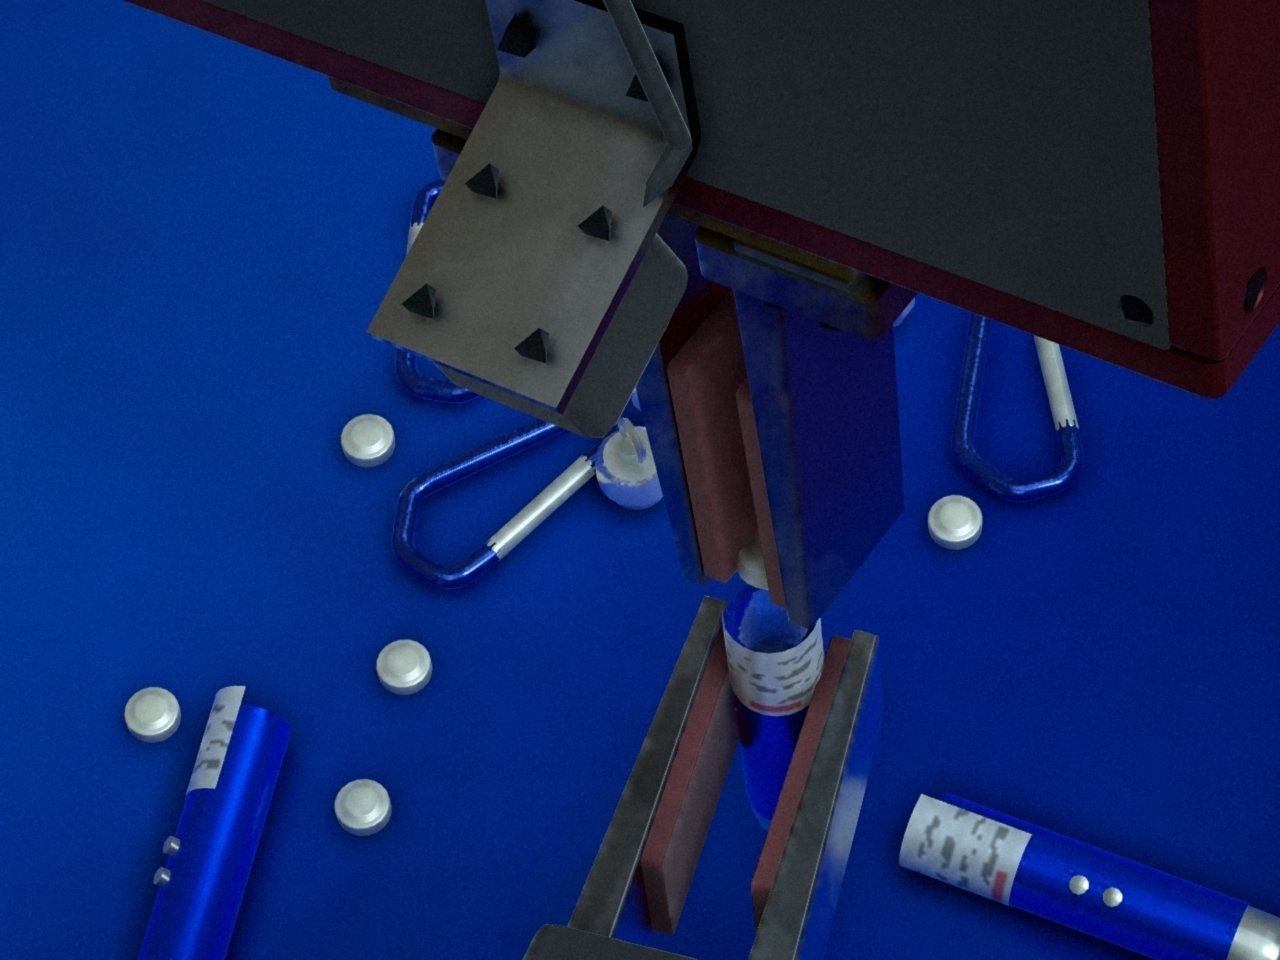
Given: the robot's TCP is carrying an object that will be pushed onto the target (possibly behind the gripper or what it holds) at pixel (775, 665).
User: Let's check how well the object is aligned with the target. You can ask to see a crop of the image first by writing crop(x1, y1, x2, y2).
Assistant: crop(610, 490, 870, 750)
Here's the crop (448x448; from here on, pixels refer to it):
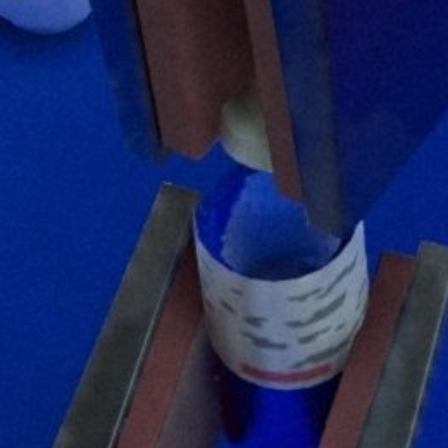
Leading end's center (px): (276, 139)
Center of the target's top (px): (285, 301)
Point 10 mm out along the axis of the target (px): (280, 245)
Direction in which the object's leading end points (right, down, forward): [-0.02, 0.81, 0.58]
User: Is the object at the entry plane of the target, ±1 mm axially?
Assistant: No
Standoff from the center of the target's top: 31.8 mm
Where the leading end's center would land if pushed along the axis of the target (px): (292, 325)
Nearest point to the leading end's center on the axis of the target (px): (269, 115)
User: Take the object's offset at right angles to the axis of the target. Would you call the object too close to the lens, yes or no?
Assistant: Yes
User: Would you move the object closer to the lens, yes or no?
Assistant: No
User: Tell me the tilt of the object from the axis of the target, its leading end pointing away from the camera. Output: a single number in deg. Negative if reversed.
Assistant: -24
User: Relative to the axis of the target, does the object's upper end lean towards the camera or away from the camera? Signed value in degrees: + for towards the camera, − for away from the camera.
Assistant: -24
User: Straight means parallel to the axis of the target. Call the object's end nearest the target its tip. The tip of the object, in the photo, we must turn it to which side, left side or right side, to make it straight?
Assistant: right
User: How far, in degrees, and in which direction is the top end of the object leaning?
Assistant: 6° to the right
